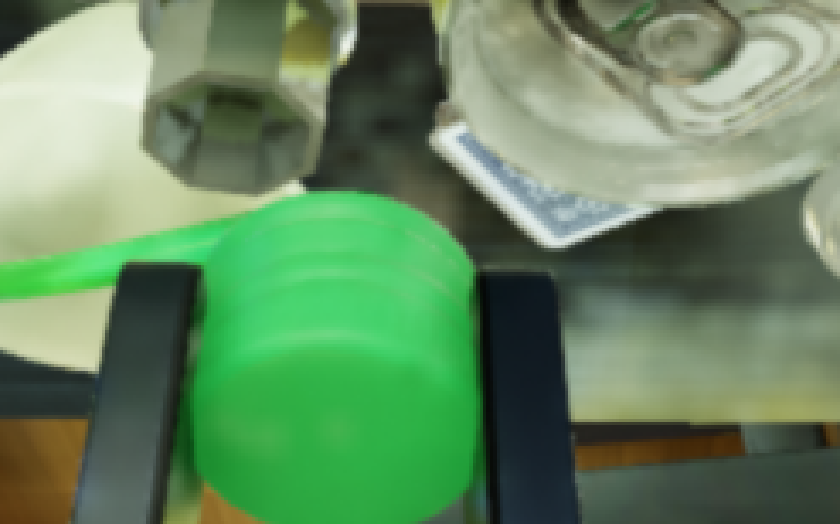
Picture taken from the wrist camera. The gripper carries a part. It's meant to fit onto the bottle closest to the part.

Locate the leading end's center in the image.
(339, 281)

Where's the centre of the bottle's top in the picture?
(230, 136)

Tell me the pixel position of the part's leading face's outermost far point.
(327, 373)

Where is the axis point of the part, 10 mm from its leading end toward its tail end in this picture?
(336, 368)

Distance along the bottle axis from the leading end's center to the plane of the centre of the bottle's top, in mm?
18.6 mm

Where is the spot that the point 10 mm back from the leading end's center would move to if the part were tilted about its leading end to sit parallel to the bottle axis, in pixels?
(335, 379)

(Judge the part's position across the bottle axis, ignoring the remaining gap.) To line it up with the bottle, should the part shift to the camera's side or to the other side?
the other side

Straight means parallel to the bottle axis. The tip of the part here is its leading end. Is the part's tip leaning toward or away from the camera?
It's leaning away from the camera.

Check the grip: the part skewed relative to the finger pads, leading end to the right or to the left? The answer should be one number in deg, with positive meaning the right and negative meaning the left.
0
